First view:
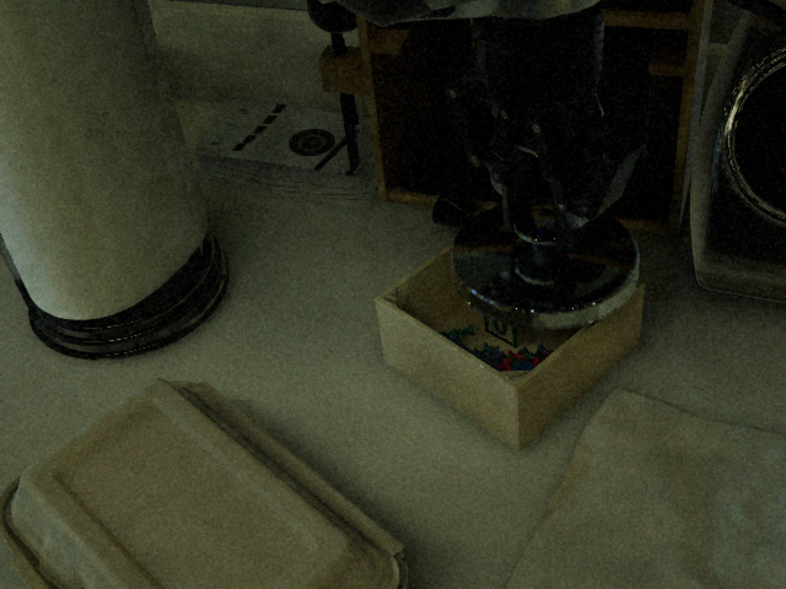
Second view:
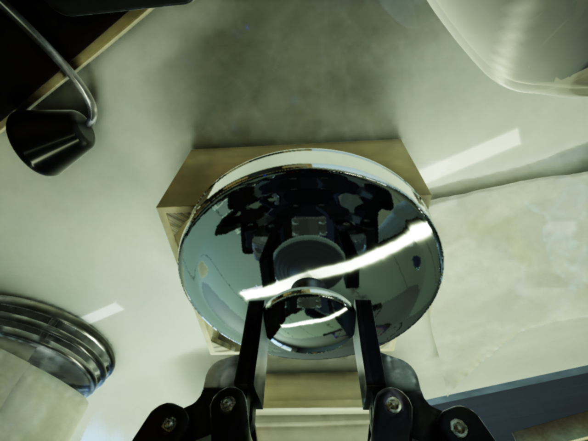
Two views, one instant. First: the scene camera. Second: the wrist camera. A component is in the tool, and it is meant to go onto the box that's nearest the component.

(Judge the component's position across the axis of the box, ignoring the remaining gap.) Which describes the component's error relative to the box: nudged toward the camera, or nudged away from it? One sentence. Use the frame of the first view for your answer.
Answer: It's nudged away from the camera.
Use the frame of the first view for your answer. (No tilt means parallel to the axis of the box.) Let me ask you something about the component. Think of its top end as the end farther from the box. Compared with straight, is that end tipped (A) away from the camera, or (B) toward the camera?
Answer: A
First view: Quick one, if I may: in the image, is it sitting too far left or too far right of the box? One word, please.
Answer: right
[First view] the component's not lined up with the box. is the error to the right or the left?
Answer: to the right
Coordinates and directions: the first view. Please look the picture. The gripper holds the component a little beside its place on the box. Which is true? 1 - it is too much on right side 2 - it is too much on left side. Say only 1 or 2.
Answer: 1
